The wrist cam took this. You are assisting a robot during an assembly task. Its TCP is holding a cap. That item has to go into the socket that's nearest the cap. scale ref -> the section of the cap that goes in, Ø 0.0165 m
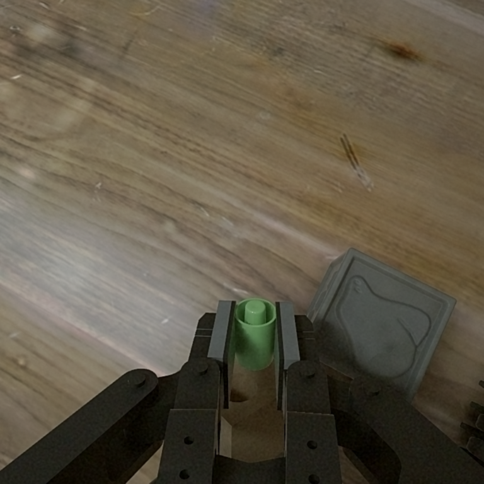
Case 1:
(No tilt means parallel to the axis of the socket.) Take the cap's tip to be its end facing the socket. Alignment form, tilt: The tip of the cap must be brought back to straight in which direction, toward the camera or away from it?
The tip must be brought back 7° toward the camera.
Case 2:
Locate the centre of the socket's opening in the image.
[237, 387]
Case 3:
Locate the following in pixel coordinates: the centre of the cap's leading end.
[254, 356]
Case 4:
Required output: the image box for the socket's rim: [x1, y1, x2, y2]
[216, 373, 257, 402]
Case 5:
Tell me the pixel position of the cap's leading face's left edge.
[235, 355]
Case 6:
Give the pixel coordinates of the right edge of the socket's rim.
[257, 387]
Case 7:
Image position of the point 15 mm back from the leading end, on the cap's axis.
[255, 329]
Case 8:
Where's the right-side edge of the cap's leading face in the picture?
[273, 356]
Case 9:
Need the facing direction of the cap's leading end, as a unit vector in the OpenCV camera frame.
[0.00, 0.85, 0.53]
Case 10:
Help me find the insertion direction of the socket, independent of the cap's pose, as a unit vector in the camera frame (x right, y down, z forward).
[-0.02, 0.91, 0.41]
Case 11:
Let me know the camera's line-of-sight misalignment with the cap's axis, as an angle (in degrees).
44
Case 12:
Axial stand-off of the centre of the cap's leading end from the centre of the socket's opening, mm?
17 mm
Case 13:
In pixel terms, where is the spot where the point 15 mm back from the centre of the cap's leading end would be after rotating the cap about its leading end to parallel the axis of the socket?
[255, 325]
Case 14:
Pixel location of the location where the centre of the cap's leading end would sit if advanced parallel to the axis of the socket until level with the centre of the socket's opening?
[253, 387]
